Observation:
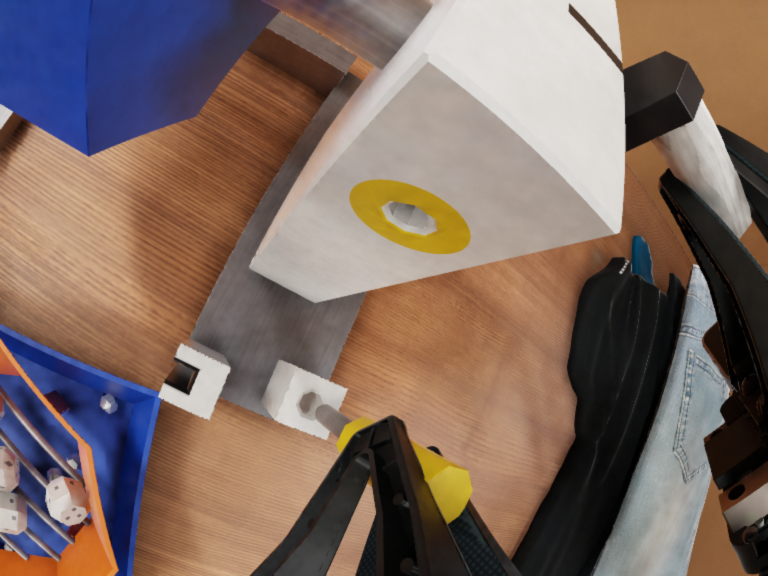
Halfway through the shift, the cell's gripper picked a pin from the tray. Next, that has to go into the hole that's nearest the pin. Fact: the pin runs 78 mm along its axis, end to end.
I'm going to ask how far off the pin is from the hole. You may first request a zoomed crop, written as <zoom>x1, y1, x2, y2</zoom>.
<zoom>270, 360, 370, 460</zoom>
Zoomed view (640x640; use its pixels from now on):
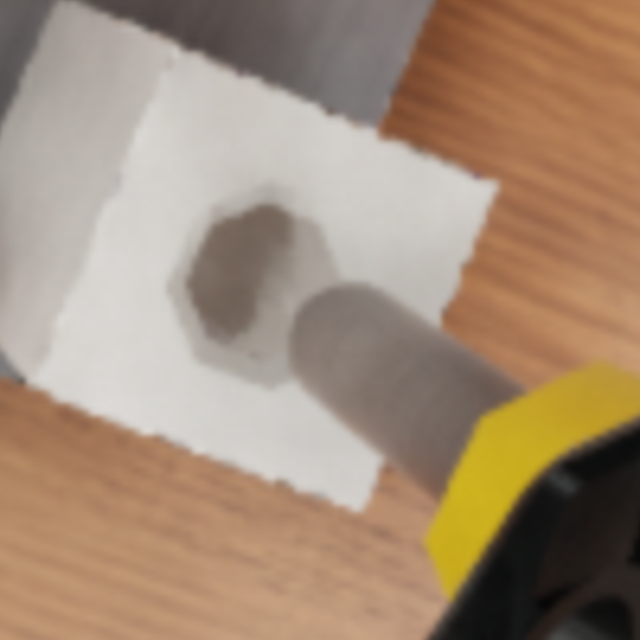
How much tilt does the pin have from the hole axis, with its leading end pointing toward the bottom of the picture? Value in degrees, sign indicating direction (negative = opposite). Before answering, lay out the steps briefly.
Leading end at (321, 323)
20 mm back along its center line: (451, 423)
If it were straight, that would be at (429, 395)
The difference has a component of 30.4 px toward the bottom of the picture
At about 17.49 px/mm, that's 30.4 / 17.49 = 1.7 mm
Its tail end leans asin(1.7 / 20) = 5° that way, so its leading end points toward the top of the picture
Answer: -5
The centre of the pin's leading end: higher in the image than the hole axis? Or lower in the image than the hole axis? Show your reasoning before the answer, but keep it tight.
Leading end at (321, 323), hole at (270, 286)
Gap along the axis ≈ 6.1 mm
Pushed straight in, it lands at (293, 304)
Its miss has a component of 19.3 px toward the bottom of the picture
Scale that way ≈ 15.11 px/mm
Offset = 19.3 / 15.11 = 1.3 mm
Answer: lower
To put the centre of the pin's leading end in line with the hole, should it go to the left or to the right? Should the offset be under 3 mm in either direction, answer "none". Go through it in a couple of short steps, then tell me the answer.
Leading end at (321, 323), hole at (270, 286)
Gap along the axis ≈ 6.1 mm
Pushed straight in, it lands at (293, 304)
Its miss has a component of 23.1 px to the right
Scale that way ≈ 14.99 px/mm
Offset = 23.1 / 14.99 = 1.5 mm
Answer: none
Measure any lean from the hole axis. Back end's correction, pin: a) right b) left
b
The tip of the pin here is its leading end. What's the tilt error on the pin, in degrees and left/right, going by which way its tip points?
4° left
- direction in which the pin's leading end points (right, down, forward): [-0.50, 0.01, 0.87]
